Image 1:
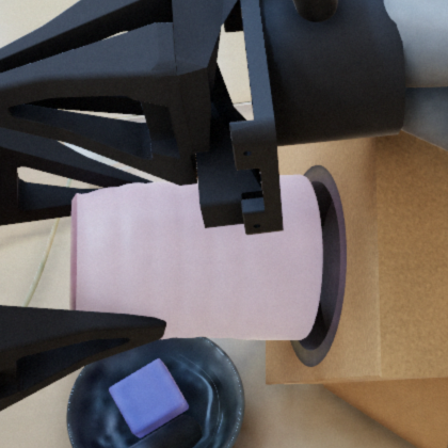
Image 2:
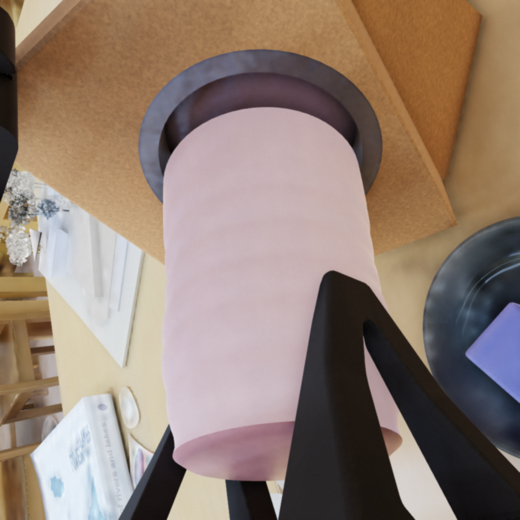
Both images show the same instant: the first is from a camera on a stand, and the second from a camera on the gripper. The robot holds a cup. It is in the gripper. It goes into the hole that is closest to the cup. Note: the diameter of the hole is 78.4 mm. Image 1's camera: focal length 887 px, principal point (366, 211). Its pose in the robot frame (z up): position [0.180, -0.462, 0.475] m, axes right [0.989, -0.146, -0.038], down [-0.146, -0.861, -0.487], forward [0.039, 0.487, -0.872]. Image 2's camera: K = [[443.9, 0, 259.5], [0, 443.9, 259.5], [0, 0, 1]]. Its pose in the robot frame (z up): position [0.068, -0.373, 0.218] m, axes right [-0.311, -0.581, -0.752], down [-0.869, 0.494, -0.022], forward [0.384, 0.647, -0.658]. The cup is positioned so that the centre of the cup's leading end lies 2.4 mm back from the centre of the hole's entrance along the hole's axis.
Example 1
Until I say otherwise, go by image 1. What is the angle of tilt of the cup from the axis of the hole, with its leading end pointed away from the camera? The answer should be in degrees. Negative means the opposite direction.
-3

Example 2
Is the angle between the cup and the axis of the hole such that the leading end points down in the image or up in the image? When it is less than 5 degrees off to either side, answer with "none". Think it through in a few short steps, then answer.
Leading end at (300, 256)
50 mm back along its center line: (193, 257)
If it were straight, that would be at (195, 253)
The difference has a component of 4.0 px down in the image
At about 2.21 px/mm, that's 4.0 / 2.21 = 1.8 mm
Its rear end leans asin(1.8 / 50) = 2° that way, so its leading end points up in the image
Answer: none

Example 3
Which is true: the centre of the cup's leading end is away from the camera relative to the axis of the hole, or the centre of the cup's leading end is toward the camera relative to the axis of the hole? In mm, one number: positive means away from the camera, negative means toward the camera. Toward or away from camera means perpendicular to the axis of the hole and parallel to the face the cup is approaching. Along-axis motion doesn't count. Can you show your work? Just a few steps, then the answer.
Image 1: leading end at (300, 256), hole at (311, 265)
Image 2: leading end at (261, 188), hole at (260, 166)
Let g be the gap along the axis, d the offset away from image 1's camera, and s the offset downward in image 1
s ≈ -3.7 mm
In image 1 it looks 5.0 mm out along the axis: 0.95 g + 0.32 d = 5.0
In image 2 it looks 8.7 mm out along the axis: 0.65 g + 0.68 d - 0.34 s = 8.7
Solving: g = 2.3 mm, d = 8.7 mm
Answer: +8.7

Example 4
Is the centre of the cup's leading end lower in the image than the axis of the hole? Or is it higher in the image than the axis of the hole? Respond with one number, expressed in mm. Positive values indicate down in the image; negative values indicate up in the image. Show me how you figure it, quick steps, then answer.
Leading end at (300, 256), hole at (311, 265)
Gap along the axis ≈ 2.4 mm
Pushed straight in, it lands at (305, 257)
Its miss has a component of 7.8 px up in the image
Scale that way ≈ 2.14 px/mm
Offset = 7.8 / 2.14 = 3.6 mm
Answer: -3.6
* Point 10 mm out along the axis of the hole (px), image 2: (260, 184)
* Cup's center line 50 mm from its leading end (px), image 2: (269, 294)
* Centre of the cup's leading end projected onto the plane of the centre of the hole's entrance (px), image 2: (261, 184)

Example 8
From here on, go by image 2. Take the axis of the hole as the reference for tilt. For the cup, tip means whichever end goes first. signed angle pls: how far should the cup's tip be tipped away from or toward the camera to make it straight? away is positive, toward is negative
+2°
